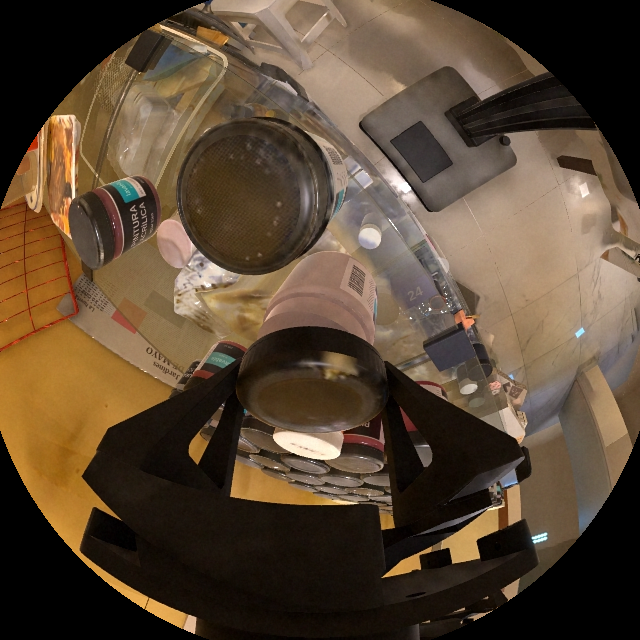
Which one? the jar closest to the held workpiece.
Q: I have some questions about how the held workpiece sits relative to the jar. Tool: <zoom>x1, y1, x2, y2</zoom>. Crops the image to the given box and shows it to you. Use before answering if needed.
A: <zoom>190, 210, 470, 490</zoom>
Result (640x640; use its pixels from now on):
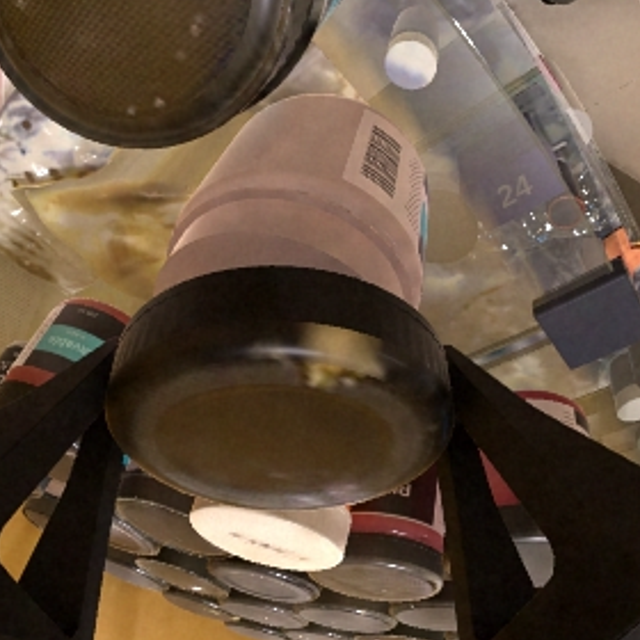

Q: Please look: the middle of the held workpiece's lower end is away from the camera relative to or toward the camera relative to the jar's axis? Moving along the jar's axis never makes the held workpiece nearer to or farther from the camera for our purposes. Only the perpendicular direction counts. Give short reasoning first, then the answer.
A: Leading end at [280, 388], jar at [270, 335]
Gap along the axis ≈ 18.3 mm
Pushed straight on, it lands at [300, 326]
Its miss has a component of 18.8 px toward the camera
Scale that way ≈ 2.78 px/mm
Offset = 18.8 / 2.78 = 6.8 mm
So: Toward

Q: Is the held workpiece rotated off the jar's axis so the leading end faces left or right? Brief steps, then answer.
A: Leading end at [280, 388]
10 mm back along its center line: [279, 429]
If it were straight, that would be at [267, 428]
The difference has a component of 11.3 px right
At about 5.12 px/mm, that's 11.3 / 5.12 = 2.2 mm
Its rear end leans asin(2.2 / 10) = 13° that way, so its leading end points left
So: Left

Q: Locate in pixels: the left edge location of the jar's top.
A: [152, 292]
